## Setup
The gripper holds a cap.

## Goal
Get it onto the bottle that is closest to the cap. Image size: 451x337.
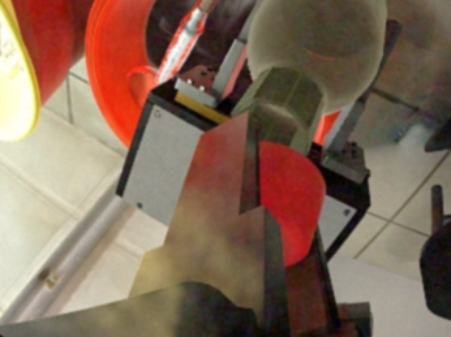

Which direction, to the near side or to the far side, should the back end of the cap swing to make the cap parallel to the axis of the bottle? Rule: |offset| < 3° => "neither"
neither
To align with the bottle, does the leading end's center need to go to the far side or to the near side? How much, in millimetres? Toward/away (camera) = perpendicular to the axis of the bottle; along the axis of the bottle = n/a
8.3 mm to the near side
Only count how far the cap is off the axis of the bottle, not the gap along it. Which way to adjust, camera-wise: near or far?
Near.
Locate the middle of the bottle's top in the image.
(269, 134)
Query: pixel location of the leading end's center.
(275, 178)
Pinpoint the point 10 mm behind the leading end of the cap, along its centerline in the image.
(264, 202)
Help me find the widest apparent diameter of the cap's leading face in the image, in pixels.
102
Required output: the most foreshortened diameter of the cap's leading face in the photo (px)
68
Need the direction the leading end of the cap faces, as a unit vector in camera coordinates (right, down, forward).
[0.32, -0.51, 0.80]
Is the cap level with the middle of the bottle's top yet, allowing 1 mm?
No
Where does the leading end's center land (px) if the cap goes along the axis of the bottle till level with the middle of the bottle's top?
(282, 161)
